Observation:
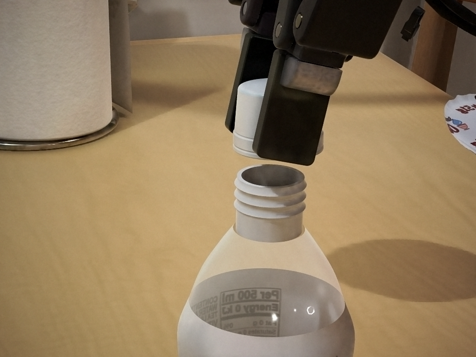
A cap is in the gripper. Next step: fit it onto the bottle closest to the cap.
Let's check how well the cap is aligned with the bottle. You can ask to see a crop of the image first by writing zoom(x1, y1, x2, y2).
zoom(210, 100, 350, 240)
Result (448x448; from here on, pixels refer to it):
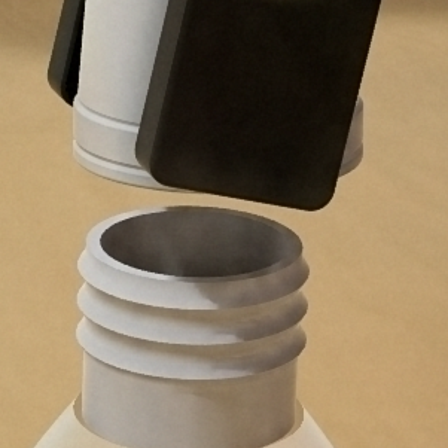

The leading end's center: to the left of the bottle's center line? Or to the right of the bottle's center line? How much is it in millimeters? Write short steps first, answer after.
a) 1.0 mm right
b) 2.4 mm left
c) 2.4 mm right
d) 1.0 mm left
Leading end at (217, 156), bottle at (194, 243)
Gap along the axis ≈ 11.8 mm
Pushed straight on, it lands at (214, 254)
Its miss has a component of 20.8 px to the right
Scale that way ≈ 8.73 px/mm
Offset = 20.8 / 8.73 = 2.4 mm
Answer: c

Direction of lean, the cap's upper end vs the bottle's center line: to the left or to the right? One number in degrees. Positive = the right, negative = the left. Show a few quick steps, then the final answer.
Leading end at (217, 156)
10 mm back along its center line: (218, 70)
If it were straight, that would be at (220, 72)
The difference has a component of 2.1 px to the left
At about 8.89 px/mm, that's 2.1 / 8.89 = 0.2 mm
Its upper end leans asin(0.2 / 10) = 1° that way, so its leading end points to the right
Answer: -1

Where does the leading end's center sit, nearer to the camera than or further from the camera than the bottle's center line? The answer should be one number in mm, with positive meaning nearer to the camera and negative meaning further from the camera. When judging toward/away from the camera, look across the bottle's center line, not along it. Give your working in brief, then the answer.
Leading end at (217, 156), bottle at (194, 243)
Gap along the axis ≈ 11.8 mm
Pushed straight on, it lands at (214, 254)
Its miss has a component of 10.3 px nearer to the camera
Scale that way ≈ 3.07 px/mm
Offset = 10.3 / 3.07 = 3.4 mm
Answer: 3.4
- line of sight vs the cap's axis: 75°
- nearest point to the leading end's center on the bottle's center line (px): (197, 146)
